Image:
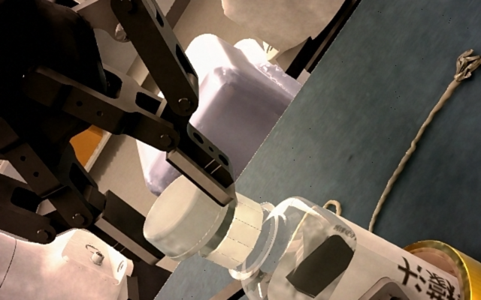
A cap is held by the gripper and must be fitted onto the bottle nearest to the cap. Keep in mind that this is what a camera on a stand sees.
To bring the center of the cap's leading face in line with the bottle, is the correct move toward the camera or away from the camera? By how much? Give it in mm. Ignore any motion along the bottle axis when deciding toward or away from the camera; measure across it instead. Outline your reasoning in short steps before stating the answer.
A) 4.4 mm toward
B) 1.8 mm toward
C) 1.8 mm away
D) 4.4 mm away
Leading end at (198, 225), bottle at (216, 223)
Gap along the axis ≈ 5.9 mm
Pushed straight on, it lands at (209, 230)
Its miss has a component of 3.6 px away from the camera
Scale that way ≈ 0.82 px/mm
Offset = 3.6 / 0.82 = 4.4 mm
Final answer: A
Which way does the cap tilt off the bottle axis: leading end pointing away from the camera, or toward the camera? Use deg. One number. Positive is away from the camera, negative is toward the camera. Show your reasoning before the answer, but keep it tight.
Leading end at (198, 225)
10 mm back along its center line: (183, 213)
If it were straight, that would be at (181, 217)
The difference has a component of 0.2 px toward the camera
At about 0.74 px/mm, that's 0.2 / 0.74 = 0.3 mm
Its rear end leans asin(0.3 / 10) = 2° that way, so its leading end points away from the camera
Final answer: 2
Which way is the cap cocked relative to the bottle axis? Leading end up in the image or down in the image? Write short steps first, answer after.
Leading end at (198, 225)
10 mm back along its center line: (183, 213)
If it were straight, that would be at (181, 217)
The difference has a component of 4.4 px up in the image
At about 2.14 px/mm, that's 4.4 / 2.14 = 2.1 mm
Its rear end leans asin(2.1 / 10) = 12° that way, so its leading end points down in the image
Final answer: down
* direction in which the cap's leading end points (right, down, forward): [0.70, 0.61, 0.37]
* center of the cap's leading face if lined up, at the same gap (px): (206, 218)
